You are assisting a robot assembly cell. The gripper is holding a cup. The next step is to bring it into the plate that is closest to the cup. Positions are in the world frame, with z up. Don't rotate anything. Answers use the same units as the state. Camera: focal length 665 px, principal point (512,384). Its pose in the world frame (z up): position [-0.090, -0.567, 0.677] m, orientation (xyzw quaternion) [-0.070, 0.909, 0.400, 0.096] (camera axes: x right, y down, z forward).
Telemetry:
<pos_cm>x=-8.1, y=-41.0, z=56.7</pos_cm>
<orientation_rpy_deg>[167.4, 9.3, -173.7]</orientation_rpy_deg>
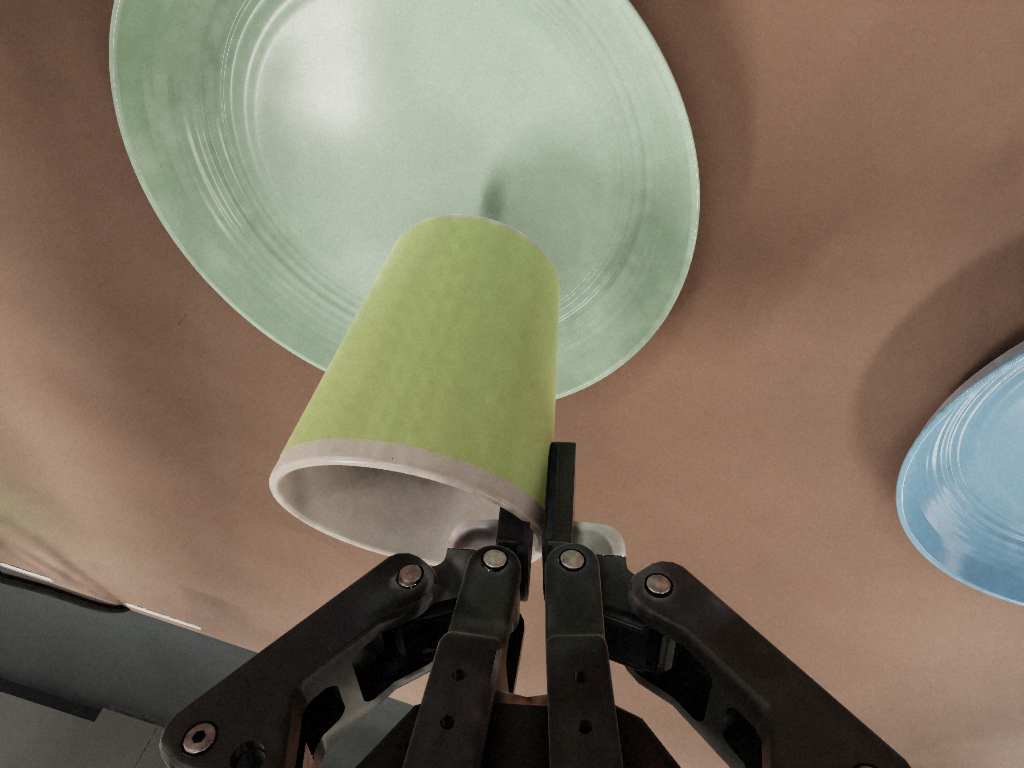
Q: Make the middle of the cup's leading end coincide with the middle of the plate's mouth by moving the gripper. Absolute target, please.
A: x=-5.0, y=-42.1, z=55.8
